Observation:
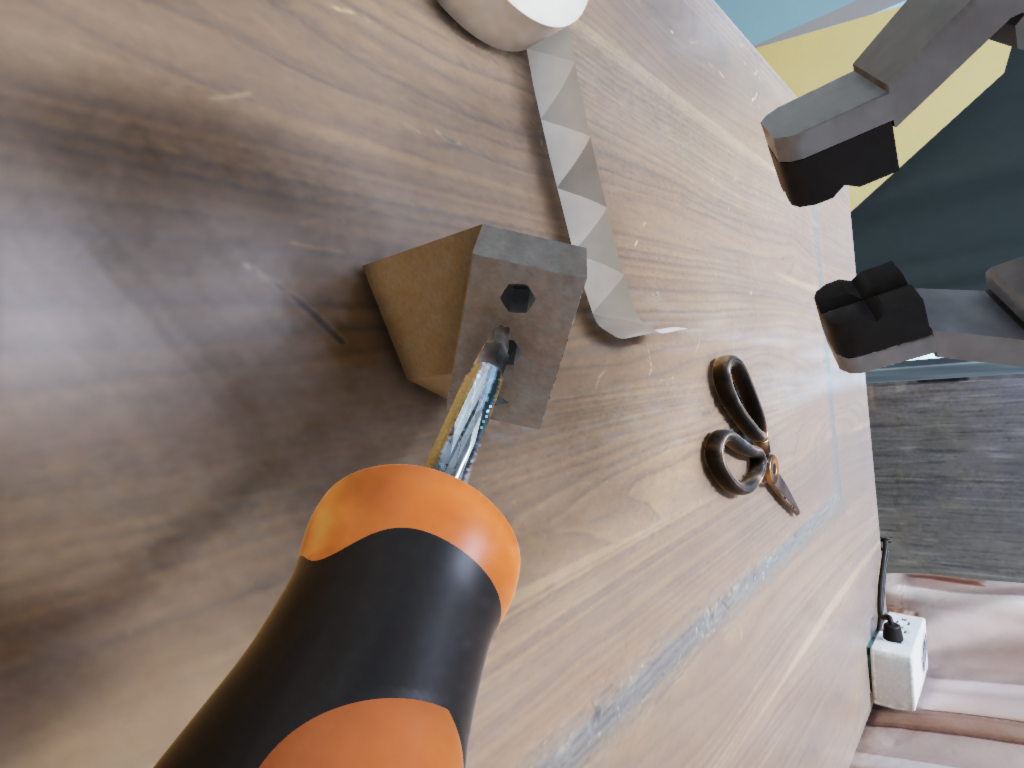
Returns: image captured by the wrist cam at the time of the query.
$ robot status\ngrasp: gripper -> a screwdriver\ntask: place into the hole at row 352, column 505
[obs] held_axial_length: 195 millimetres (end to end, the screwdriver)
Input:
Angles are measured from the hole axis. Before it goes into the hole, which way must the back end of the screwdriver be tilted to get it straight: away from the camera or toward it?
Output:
The back end must be tilted 3° away from the camera.
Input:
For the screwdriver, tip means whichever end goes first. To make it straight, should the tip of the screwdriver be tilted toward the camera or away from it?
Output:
The tip should be tilted 3° toward the camera.
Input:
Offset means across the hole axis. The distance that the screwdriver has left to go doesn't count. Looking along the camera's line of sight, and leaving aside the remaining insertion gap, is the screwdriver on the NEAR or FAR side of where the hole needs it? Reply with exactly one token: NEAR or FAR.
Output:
NEAR
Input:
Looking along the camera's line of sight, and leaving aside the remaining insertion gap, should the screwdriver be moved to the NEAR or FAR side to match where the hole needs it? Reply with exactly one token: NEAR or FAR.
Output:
FAR
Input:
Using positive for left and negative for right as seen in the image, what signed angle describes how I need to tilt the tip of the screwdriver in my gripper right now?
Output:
5°
